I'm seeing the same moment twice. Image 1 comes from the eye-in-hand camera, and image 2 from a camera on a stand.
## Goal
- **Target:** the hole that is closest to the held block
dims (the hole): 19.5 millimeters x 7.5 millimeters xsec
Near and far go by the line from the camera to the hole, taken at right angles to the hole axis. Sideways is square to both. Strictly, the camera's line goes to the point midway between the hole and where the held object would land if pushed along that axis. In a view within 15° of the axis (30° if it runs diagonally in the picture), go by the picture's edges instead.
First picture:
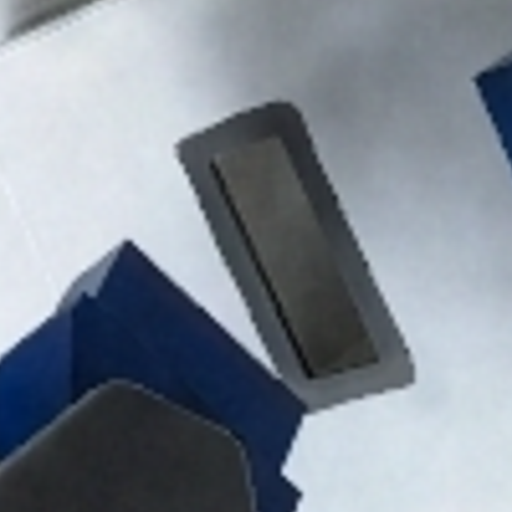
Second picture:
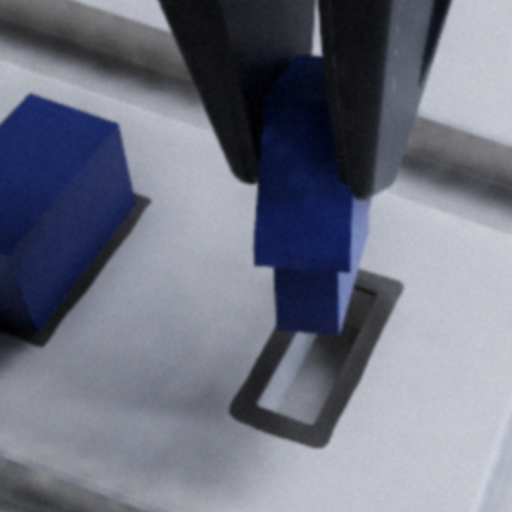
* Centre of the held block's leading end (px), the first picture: (189, 344)
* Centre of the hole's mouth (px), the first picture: (293, 260)
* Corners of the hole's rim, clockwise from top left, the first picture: (205, 160), (278, 132), (382, 362), (307, 382)
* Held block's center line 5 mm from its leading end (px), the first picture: (169, 385)
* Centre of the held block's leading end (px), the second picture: (325, 277)
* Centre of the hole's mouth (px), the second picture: (320, 346)
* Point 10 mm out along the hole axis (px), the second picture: (320, 303)
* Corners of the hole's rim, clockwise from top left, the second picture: (326, 274), (379, 293), (313, 426), (253, 405)
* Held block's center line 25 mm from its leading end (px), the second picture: (321, 84)
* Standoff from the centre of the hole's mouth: 15 mm
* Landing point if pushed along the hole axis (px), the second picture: (325, 343)
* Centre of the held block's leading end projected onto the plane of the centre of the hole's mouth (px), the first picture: (292, 269)
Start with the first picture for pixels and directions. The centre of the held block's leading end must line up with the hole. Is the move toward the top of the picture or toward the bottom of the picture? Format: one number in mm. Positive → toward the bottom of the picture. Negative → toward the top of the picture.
-1
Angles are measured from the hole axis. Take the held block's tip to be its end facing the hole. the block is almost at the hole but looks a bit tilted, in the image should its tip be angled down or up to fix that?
its tip should be angled down.
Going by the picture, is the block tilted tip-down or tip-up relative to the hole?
tip-up
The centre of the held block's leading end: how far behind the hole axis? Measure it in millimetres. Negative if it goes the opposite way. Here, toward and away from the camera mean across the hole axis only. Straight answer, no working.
+1
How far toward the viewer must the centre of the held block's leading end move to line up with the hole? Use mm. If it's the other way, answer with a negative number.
+1
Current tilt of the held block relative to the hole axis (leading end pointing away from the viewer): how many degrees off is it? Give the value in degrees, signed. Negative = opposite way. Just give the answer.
+5
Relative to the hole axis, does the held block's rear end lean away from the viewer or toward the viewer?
Toward
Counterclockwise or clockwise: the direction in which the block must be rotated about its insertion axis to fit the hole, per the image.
clockwise
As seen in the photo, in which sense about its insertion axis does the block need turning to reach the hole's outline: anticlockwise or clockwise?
clockwise
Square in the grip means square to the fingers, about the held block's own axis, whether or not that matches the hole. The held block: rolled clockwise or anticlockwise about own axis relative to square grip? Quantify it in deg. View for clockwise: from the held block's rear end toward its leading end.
Anticlockwise, 6 degrees
